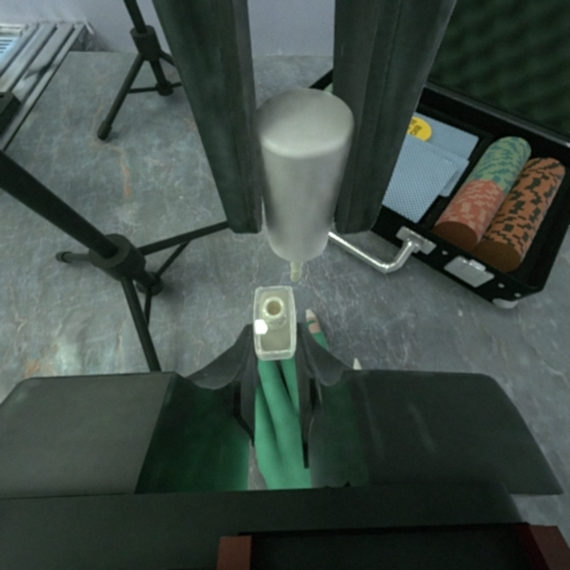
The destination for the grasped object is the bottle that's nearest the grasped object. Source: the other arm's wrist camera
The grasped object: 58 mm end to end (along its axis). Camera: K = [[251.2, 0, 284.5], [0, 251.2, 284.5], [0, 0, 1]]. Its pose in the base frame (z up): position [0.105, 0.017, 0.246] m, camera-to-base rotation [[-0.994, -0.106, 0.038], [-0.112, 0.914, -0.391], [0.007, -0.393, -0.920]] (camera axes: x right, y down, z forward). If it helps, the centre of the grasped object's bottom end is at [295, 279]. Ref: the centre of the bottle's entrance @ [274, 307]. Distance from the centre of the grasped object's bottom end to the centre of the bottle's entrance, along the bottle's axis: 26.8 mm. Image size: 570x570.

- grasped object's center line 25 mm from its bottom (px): [297, 240]
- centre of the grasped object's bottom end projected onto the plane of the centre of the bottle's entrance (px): [293, 303]
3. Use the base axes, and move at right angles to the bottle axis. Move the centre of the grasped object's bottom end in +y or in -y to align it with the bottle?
+y
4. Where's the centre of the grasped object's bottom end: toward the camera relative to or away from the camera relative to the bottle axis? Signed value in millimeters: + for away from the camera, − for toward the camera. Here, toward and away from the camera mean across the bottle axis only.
2.2
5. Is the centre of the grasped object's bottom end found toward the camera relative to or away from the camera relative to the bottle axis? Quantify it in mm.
2.2 mm away
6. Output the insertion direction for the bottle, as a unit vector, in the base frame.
[0.00, 0.00, -1.00]
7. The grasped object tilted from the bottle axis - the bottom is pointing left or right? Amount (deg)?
2° right
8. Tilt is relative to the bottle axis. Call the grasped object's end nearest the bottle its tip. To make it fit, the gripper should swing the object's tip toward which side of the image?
Left
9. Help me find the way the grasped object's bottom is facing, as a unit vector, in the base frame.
[-0.03, 0.00, -1.00]
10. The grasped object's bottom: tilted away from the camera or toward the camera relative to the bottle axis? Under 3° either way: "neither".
neither
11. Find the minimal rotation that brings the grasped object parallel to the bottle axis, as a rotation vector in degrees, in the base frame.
[0, -2, 0]
